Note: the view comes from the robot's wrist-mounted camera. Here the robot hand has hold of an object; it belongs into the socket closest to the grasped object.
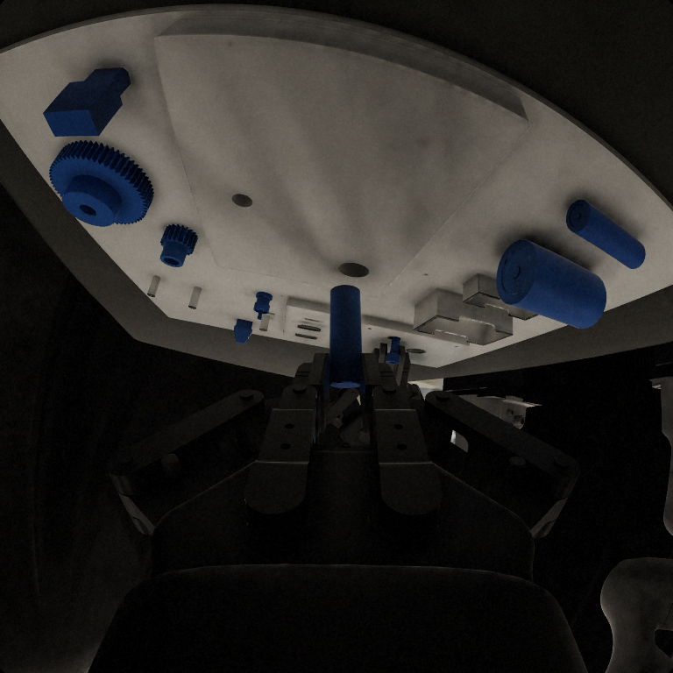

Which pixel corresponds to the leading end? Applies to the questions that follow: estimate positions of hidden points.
(345, 291)

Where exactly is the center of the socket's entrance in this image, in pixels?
(353, 270)

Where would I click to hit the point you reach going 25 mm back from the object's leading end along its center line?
(345, 335)

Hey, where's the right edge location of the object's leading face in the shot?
(360, 291)

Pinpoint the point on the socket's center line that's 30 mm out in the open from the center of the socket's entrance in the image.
(346, 322)

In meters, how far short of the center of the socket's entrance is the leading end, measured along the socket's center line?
0.0128 m

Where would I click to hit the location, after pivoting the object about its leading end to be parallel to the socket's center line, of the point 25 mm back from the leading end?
(338, 336)

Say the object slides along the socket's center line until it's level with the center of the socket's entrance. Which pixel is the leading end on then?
(348, 269)

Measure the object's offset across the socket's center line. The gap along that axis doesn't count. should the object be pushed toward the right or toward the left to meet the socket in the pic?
toward the right

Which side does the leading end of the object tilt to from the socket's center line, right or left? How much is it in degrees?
8.0° left

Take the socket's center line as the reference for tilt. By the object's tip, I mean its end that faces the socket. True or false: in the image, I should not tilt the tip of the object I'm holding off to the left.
True

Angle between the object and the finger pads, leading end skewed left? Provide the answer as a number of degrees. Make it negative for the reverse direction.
0.4

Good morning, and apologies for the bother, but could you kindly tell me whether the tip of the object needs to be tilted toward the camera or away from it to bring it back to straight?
Toward

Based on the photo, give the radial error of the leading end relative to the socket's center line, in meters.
0.0030
